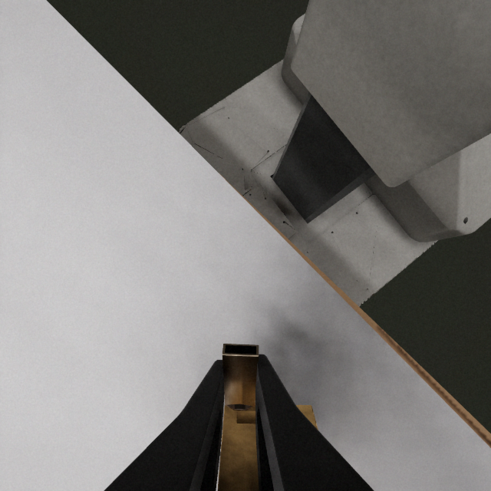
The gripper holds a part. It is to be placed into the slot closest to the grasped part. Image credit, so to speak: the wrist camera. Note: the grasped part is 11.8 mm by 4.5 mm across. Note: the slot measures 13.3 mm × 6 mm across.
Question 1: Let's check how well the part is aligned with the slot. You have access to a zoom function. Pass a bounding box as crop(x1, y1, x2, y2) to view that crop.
crop(150, 250, 340, 440)
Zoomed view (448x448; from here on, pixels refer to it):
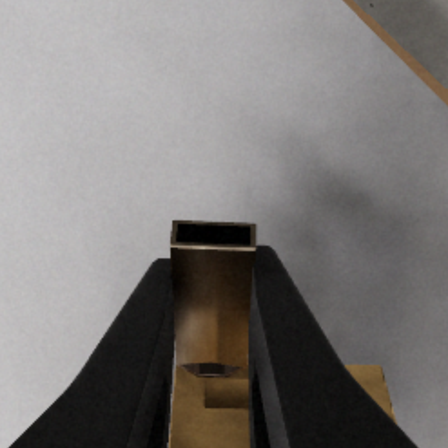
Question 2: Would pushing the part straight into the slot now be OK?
No. Tilt the part's rear end 19 degrees further from the camera, pivoting on its leading end. Shift the part 5.6 mm to the right and 3.2 mm nearer to the camera. Then slide it straight in.
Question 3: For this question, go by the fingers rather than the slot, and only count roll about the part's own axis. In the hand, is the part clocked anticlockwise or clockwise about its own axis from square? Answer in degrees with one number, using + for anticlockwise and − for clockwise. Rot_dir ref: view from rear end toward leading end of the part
-1
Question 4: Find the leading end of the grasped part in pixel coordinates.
(212, 364)
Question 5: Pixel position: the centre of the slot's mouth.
(244, 393)
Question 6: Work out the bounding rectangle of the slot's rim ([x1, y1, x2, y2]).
[203, 377, 285, 409]
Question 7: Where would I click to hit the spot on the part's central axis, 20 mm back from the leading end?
(212, 301)
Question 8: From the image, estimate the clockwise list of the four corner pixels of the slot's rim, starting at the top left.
(204, 377), (282, 379), (285, 409), (203, 408)
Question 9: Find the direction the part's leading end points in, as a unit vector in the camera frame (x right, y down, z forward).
[-0.02, 0.81, 0.59]
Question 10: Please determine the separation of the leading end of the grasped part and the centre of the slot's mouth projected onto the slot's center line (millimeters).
2.4 mm
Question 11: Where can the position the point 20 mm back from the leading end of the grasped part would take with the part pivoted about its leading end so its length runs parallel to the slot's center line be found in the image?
(214, 266)
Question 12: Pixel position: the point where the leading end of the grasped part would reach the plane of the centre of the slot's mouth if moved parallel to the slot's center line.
(211, 376)
